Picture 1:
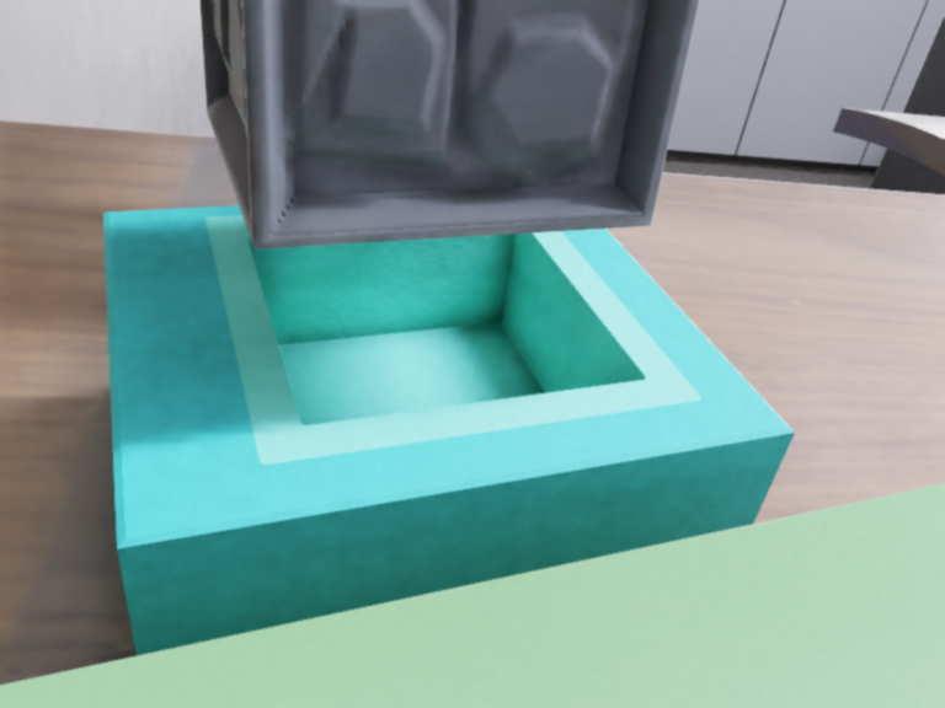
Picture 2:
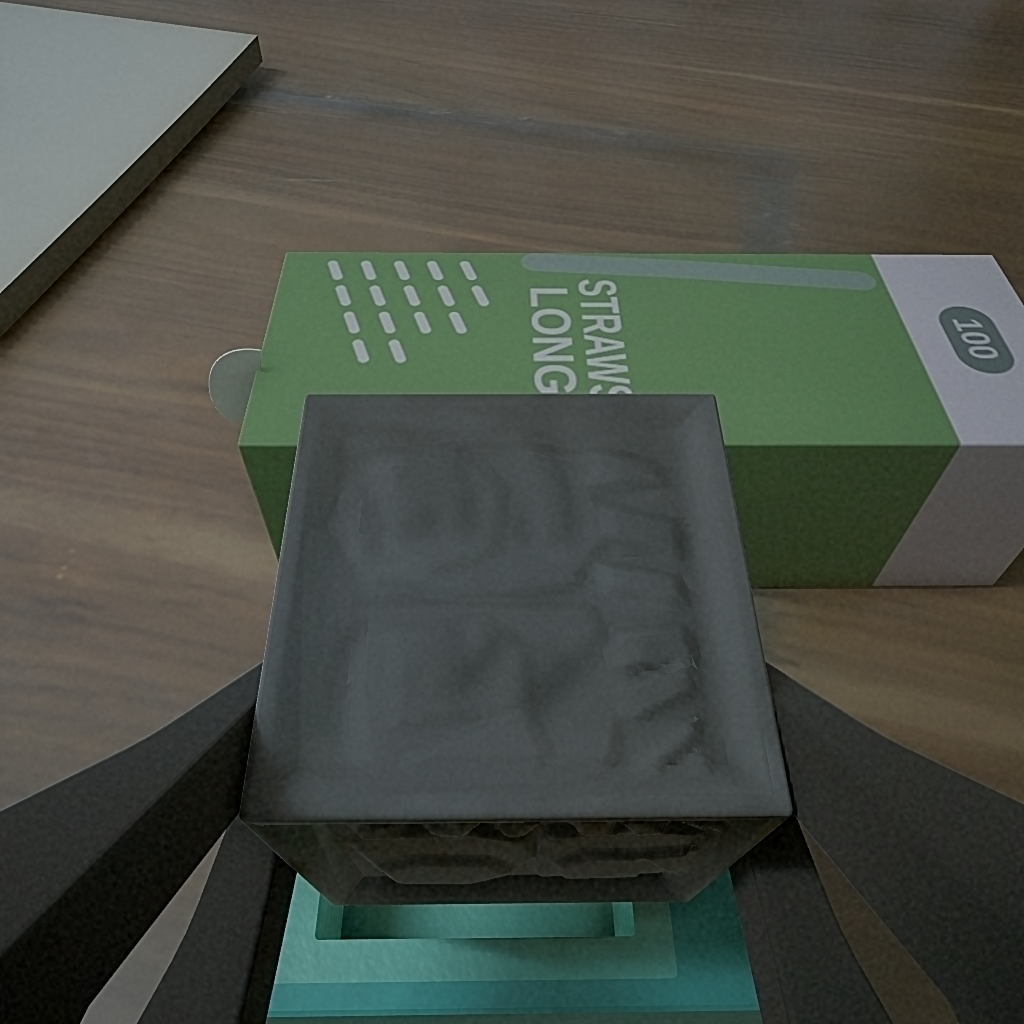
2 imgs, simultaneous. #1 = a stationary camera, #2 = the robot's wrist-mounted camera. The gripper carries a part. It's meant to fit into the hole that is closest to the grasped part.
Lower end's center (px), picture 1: x=409, y=166
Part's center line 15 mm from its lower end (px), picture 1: x=415, y=64
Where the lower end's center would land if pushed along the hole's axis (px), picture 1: x=398, y=301
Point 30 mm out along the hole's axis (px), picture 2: x=474, y=711

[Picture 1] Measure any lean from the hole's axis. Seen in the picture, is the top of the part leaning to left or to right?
left
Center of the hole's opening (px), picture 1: x=431, y=300
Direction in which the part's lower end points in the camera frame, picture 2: [-0.01, 0.54, 0.84]
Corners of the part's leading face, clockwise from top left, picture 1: x=207, y=116, x=506, y=113, x=652, y=227, x=253, y=251
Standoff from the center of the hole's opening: 24 mm
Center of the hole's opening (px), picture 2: x=477, y=780
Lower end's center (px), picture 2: x=509, y=728

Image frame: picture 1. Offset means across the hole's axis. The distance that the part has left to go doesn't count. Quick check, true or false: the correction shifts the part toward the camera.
False

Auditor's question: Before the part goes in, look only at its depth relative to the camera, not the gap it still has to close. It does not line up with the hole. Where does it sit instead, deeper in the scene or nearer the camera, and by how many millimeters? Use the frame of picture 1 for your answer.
Nearer the camera, 2 mm
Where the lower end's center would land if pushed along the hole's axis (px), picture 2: x=507, y=782
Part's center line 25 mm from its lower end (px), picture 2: x=511, y=670
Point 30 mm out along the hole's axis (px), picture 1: x=450, y=132
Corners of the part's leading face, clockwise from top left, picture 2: x=361, y=586, x=653, y=584, x=690, y=902, x=331, y=906

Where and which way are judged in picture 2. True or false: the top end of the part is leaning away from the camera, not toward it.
False

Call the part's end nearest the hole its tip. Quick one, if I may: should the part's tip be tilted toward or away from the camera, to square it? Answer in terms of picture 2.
Toward
